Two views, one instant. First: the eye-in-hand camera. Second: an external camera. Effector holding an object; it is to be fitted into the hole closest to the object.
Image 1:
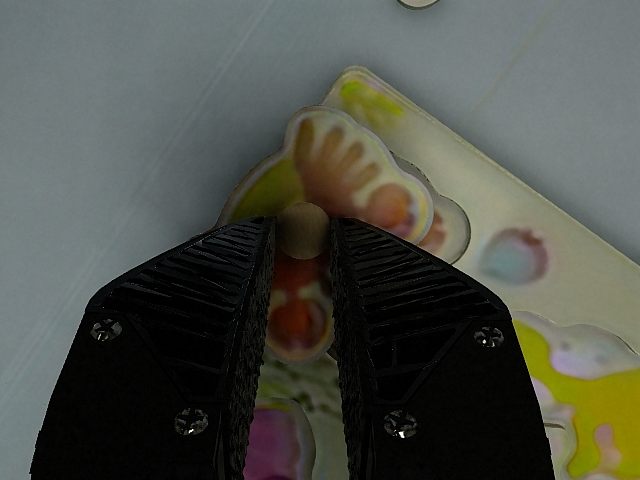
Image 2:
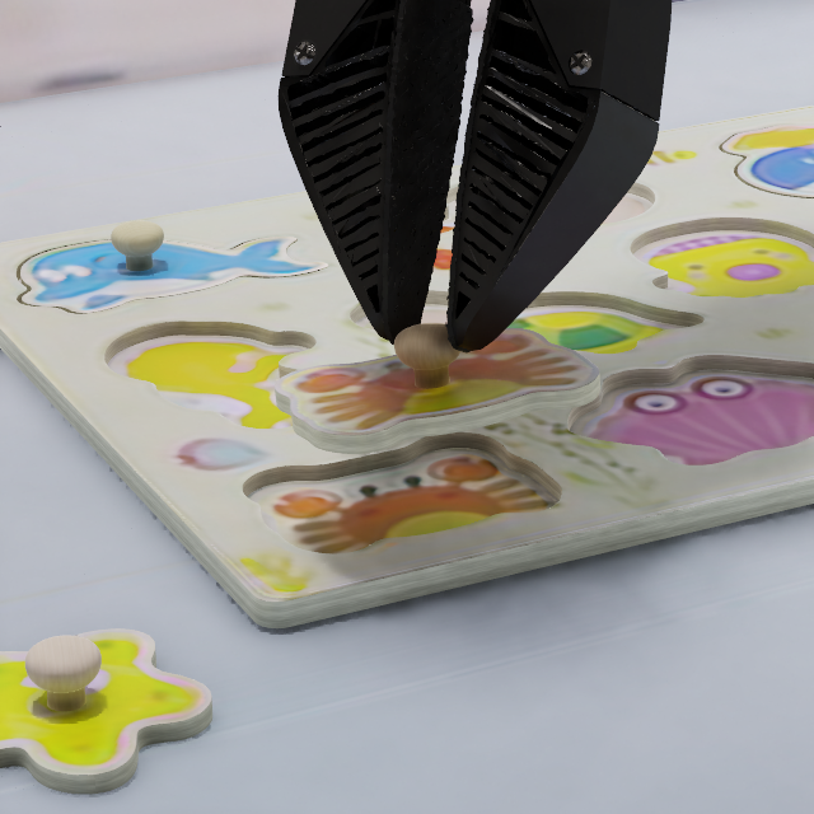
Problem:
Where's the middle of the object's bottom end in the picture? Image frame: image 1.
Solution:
(307, 236)

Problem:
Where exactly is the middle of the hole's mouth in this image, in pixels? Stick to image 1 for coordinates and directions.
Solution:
(361, 259)

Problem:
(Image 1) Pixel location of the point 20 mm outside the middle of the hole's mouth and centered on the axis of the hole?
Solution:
(360, 267)

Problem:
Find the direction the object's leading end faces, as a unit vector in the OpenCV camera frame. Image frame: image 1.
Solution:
[-0.03, -0.08, 1.00]

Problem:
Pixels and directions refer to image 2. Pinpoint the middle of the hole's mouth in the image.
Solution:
(399, 489)

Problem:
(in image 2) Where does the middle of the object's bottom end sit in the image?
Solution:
(434, 396)

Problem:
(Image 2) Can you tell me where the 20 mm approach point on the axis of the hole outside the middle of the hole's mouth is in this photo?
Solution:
(396, 398)

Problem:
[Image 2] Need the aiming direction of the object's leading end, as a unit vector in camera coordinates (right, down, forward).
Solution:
[0.10, 0.94, 0.33]

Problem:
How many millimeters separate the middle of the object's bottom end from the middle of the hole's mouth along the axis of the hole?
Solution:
25.7 mm

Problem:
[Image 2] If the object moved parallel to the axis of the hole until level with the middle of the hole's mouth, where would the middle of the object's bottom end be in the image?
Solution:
(437, 516)

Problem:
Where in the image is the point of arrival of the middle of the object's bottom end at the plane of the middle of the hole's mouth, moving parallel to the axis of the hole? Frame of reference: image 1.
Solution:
(314, 231)

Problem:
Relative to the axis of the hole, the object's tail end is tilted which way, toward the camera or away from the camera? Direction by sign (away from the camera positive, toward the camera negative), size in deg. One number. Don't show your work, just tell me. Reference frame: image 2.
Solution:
3

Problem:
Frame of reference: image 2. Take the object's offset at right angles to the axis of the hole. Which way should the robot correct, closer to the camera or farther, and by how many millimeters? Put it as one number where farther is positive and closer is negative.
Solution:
+13.6 mm

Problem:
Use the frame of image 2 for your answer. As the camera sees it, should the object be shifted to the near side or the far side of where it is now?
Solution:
the far side

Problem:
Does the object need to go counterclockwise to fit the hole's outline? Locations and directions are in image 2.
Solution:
Yes

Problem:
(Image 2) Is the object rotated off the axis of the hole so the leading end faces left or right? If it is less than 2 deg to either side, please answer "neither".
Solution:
right

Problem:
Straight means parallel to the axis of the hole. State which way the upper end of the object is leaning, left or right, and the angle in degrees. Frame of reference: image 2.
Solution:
Left, 4 degrees

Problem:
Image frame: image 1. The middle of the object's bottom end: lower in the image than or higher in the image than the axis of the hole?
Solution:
higher

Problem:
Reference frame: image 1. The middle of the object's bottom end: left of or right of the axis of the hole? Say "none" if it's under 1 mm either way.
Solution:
left

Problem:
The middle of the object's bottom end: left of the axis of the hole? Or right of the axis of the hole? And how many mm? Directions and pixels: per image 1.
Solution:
13.2 mm left
